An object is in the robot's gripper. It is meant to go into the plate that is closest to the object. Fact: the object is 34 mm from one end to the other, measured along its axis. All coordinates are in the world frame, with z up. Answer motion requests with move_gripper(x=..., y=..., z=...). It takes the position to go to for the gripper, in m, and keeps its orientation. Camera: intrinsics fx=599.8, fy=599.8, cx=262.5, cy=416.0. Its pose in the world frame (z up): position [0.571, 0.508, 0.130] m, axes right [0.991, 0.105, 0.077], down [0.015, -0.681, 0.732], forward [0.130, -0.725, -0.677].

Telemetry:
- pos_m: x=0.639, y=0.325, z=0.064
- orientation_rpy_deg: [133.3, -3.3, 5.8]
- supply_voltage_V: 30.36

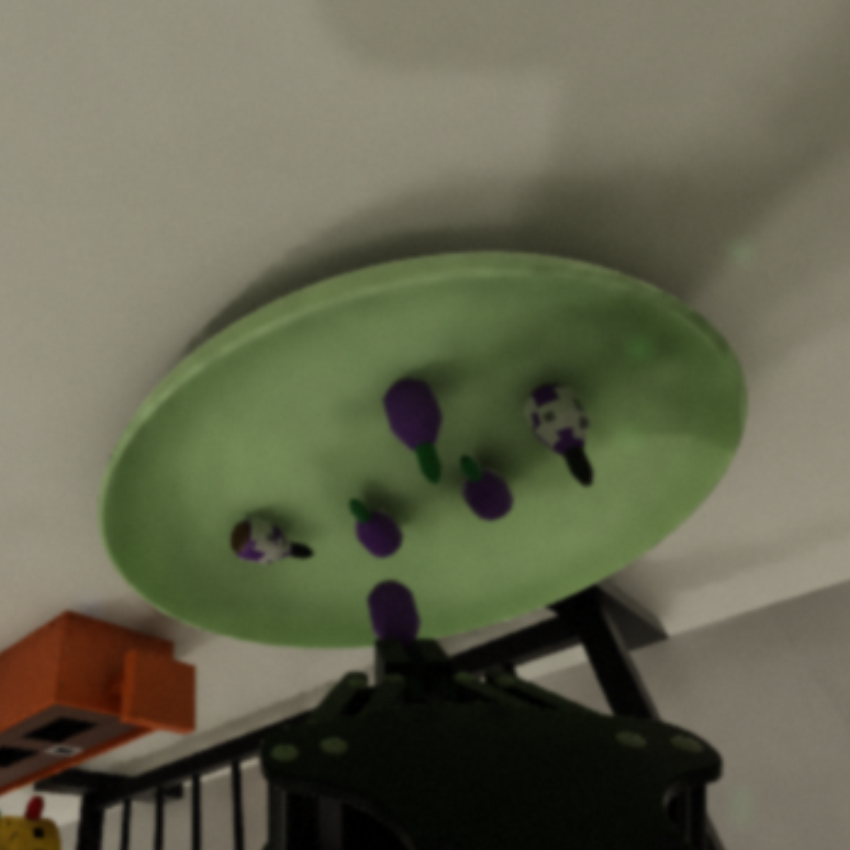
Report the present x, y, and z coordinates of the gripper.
x=0.639, y=0.325, z=0.064
